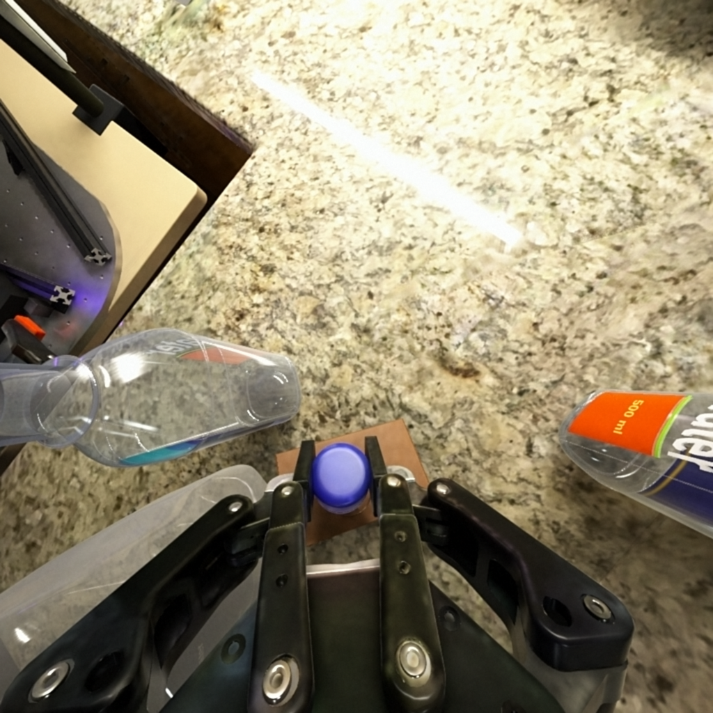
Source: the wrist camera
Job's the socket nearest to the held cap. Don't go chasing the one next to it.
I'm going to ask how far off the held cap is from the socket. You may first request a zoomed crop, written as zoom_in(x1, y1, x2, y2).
zoom_in(270, 430, 410, 570)
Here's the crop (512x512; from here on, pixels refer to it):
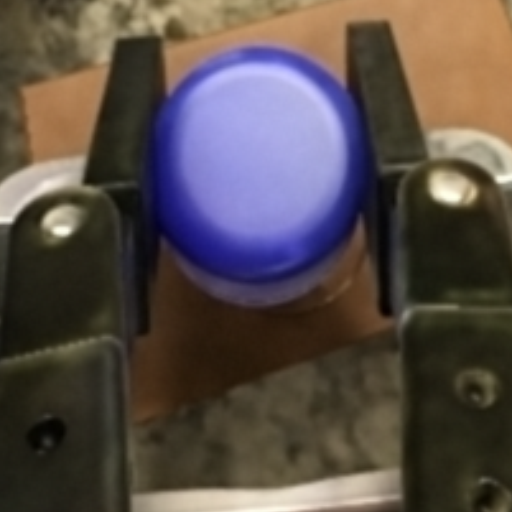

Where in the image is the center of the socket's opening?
[287, 207]

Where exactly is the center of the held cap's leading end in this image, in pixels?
[259, 186]

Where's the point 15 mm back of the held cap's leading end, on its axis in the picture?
[258, 163]

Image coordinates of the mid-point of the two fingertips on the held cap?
[255, 83]

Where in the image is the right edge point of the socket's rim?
[376, 208]

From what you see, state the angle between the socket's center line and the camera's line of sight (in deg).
8

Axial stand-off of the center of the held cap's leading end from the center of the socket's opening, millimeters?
Can't tell exactly from nearly end-on: about 17 to 37 mm. A look from the side would settle it.

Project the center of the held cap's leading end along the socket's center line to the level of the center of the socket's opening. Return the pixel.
[251, 211]

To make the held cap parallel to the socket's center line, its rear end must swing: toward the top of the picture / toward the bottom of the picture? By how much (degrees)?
4° down

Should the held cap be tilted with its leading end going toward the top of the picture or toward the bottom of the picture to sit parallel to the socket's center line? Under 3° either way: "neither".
up

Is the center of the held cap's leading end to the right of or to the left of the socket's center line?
left

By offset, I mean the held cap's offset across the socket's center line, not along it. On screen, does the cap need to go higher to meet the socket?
Yes

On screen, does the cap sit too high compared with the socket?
No
